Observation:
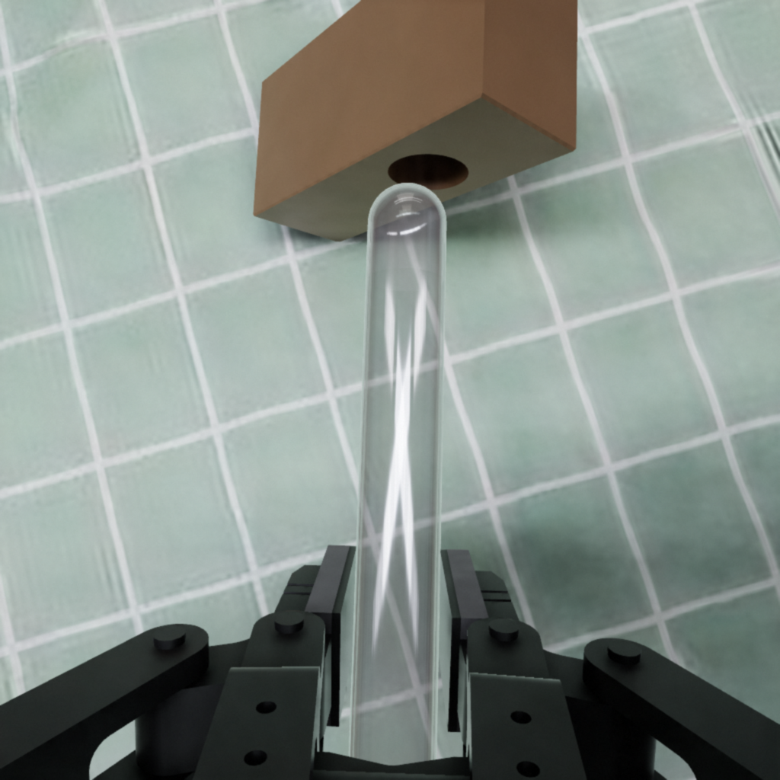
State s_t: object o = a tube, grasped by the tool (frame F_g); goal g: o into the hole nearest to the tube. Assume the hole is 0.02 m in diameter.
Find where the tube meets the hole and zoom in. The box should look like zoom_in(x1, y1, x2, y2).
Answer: zoom_in(180, 60, 580, 460)
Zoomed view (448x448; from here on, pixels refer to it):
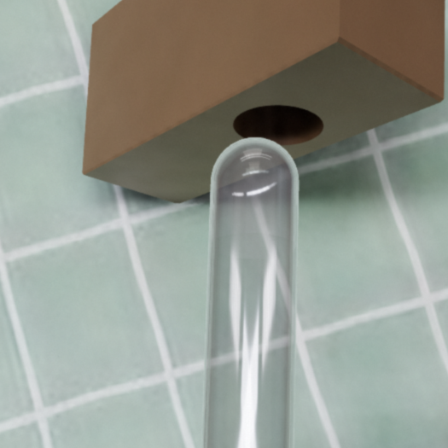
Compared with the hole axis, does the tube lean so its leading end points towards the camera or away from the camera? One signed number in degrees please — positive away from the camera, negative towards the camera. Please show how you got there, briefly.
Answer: Leading end at [255, 141]
50 mm back along its center line: [249, 364]
If it were straight, that would be at [246, 365]
The difference has a component of 0.7 px towards the camera
At about 0.57 px/mm, that's 0.7 / 0.57 = 1.2 mm
Its tail end leans asin(1.2 / 50) = 1° that way, so its leading end points away from the camera
Answer: 1
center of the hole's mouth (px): [278, 126]
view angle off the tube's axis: 65 deg
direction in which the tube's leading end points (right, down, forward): [0.03, -0.99, 0.14]
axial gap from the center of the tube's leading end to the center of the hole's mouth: 3.8 mm
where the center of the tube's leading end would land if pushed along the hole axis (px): [256, 125]
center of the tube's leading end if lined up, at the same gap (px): [277, 142]
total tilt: 2 deg
